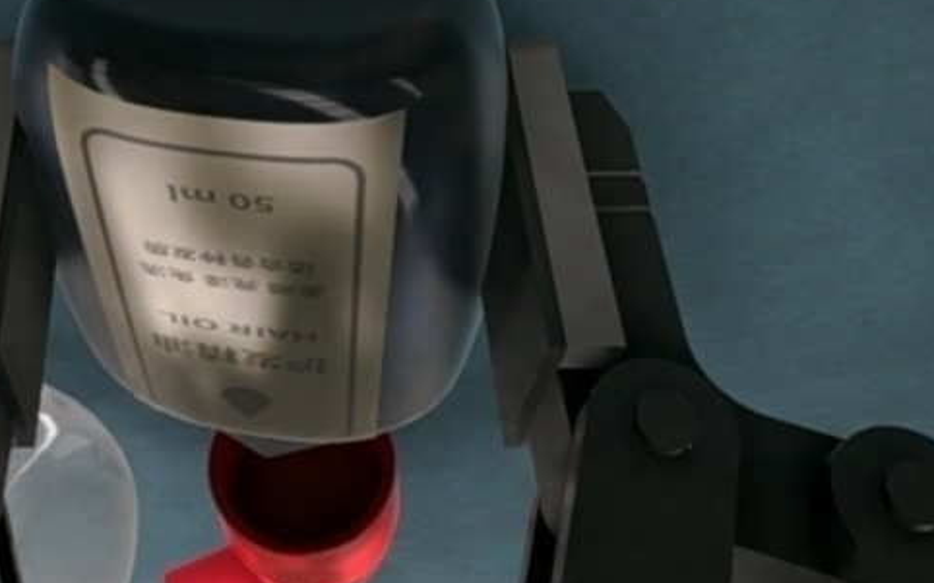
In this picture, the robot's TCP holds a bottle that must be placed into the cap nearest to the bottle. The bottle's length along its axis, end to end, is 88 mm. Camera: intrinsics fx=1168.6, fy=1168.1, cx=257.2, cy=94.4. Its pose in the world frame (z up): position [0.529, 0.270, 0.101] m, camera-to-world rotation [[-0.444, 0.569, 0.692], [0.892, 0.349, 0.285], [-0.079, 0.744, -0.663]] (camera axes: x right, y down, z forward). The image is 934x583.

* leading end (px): (280, 372)
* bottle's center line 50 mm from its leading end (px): (267, 191)
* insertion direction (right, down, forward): [0.12, 0.66, 0.74]
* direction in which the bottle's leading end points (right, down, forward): [0.05, 0.60, 0.80]
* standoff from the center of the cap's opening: 27 mm
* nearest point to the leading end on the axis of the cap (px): (283, 381)
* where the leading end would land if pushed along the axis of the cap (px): (298, 451)

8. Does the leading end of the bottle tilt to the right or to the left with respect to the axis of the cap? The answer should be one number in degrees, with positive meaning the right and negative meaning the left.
-3.5

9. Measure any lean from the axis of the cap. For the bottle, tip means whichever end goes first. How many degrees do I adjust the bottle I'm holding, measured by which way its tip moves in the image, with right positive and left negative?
3.5°

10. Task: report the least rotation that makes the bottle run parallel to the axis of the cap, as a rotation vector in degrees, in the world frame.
[2, -3, 5]

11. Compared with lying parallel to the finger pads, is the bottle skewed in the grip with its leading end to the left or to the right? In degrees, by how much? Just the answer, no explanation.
right, 3.0 degrees

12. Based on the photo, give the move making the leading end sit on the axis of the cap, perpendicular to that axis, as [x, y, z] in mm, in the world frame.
[-0.2, 0.4, 1.6]

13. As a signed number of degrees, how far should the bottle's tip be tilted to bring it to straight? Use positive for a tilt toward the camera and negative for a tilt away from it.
+4.9°

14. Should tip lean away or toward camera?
toward

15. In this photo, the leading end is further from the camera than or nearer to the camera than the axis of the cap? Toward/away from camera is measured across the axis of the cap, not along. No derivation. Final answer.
further

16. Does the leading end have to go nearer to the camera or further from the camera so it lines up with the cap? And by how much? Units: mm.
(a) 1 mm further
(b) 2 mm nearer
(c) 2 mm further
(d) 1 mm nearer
b
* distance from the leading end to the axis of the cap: 2 mm
